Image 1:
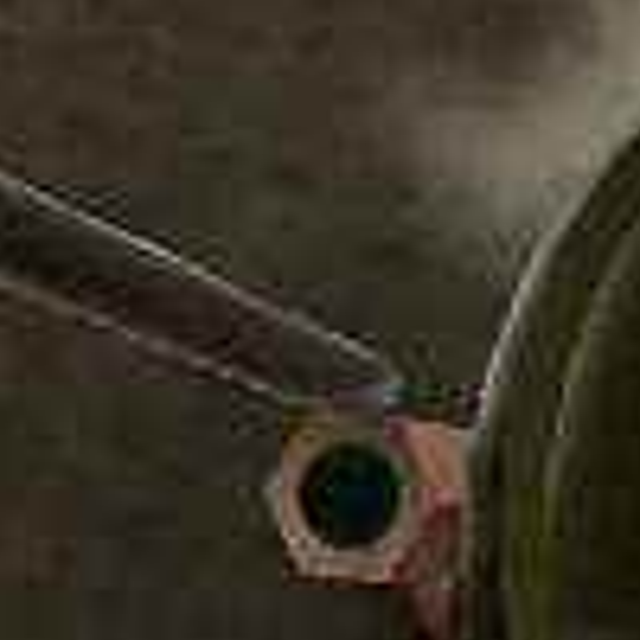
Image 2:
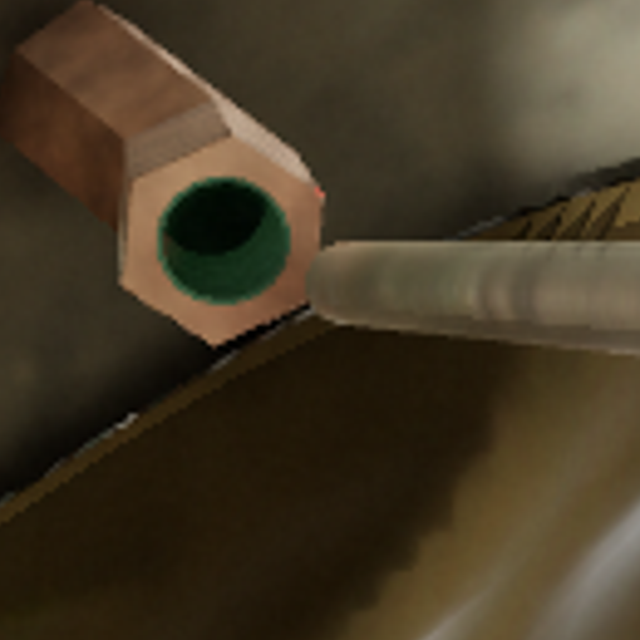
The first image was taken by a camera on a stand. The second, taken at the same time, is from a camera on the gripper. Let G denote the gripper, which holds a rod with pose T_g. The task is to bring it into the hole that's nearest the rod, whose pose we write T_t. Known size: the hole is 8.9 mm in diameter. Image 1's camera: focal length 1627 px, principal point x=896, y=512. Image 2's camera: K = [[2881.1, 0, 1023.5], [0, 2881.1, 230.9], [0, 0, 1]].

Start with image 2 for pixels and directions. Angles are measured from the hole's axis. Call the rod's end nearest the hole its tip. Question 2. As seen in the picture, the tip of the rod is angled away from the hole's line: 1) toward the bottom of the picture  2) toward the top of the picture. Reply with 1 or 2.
1

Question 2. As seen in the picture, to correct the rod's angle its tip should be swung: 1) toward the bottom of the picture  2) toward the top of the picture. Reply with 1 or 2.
2

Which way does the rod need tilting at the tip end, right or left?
Right

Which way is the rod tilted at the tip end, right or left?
Left

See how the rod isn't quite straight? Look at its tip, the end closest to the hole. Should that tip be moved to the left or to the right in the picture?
Right

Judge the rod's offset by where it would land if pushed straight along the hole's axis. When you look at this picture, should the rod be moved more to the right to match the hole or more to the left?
left

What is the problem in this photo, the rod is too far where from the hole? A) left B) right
B

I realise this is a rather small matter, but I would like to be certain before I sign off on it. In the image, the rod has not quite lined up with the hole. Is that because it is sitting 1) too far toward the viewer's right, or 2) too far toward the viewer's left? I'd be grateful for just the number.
1

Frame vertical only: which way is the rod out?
Toward the bottom
